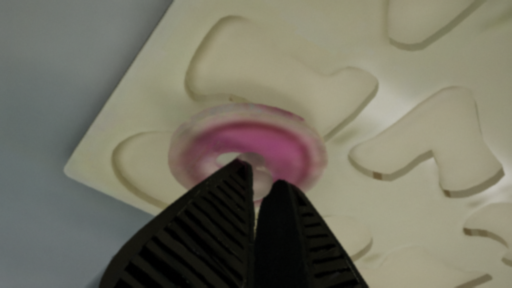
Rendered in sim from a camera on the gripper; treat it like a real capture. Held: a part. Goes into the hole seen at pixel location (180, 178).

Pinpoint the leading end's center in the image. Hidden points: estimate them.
(248, 158)

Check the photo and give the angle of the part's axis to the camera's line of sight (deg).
50

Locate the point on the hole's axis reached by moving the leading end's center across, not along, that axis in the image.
(174, 198)

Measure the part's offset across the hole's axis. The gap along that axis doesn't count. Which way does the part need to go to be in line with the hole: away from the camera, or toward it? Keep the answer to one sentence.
It needs to go away from the camera.

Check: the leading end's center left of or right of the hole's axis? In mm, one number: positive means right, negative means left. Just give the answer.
18.8
